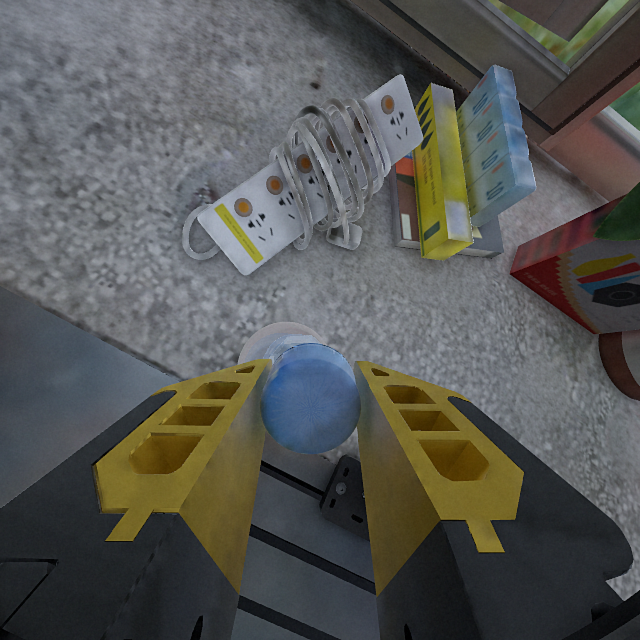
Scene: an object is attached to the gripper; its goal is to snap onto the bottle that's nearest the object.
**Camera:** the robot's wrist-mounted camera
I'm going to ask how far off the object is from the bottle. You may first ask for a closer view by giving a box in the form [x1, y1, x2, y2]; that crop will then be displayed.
[210, 250, 410, 450]
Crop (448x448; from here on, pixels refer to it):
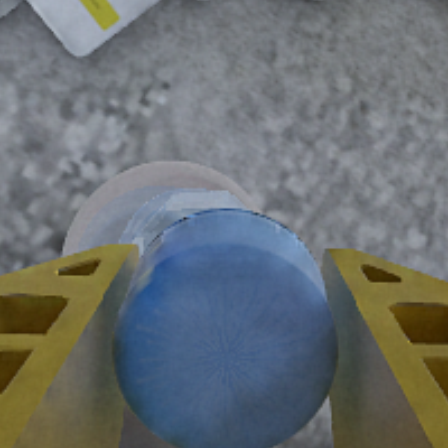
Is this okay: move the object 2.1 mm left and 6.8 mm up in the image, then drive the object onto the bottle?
Not yet. Tilt the object's tail end 12° right and 21° up in the image, pivoting on its leading end. Then make that move, and slide it straight on.
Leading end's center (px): (227, 300)
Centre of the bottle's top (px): (207, 260)
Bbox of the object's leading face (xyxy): [130, 206, 323, 388]
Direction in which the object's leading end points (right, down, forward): [-0.02, -0.15, 0.99]
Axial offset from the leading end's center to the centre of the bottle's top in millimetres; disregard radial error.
Can't tell exactly from nearly end-on: about 0 to 12 mm. A look from the side would settle it.
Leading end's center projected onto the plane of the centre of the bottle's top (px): (218, 298)
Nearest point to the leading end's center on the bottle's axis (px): (215, 259)
